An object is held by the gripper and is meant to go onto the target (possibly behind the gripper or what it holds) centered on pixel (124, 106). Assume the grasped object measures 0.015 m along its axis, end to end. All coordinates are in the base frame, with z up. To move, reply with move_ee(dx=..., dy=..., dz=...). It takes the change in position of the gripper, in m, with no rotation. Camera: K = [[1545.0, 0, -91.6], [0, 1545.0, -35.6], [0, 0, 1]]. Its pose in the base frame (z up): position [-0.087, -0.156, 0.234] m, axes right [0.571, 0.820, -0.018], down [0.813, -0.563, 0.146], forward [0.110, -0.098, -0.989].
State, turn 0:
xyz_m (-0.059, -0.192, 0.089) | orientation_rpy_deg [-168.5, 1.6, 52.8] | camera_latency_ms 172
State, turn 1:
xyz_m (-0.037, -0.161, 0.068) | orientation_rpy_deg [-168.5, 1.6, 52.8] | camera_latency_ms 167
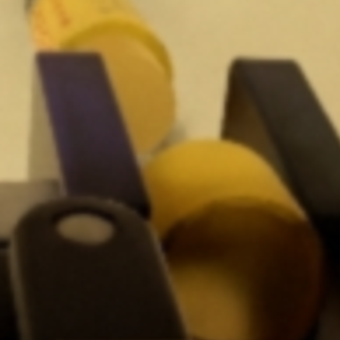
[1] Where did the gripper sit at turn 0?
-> (-0.059, -0.192, 0.089)
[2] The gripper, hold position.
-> move_ee(dx=0.000, dy=0.000, dz=0.000)
